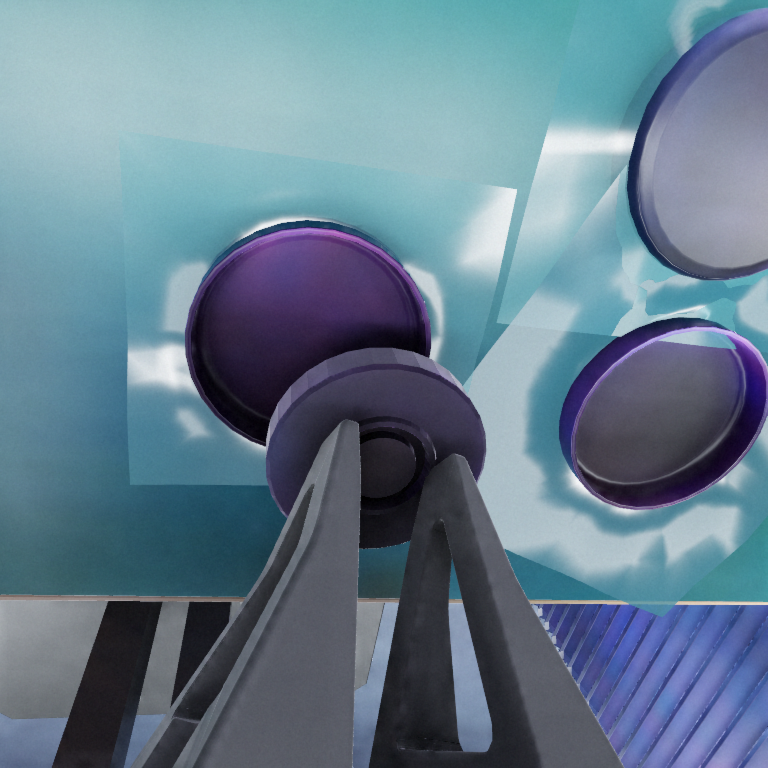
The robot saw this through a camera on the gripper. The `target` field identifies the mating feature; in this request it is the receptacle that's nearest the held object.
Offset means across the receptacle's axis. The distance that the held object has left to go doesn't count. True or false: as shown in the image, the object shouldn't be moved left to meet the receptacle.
False

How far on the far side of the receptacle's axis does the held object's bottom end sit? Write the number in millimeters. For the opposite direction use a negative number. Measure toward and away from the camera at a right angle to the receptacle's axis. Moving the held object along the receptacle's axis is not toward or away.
25.3

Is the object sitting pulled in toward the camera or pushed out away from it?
Pushed out away from the camera, 25.3 mm.
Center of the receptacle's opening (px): [312, 351]
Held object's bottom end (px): [372, 439]
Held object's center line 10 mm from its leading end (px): [378, 461]
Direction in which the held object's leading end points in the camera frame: [-0.16, -0.46, 0.88]
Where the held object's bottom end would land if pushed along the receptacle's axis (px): [369, 427]
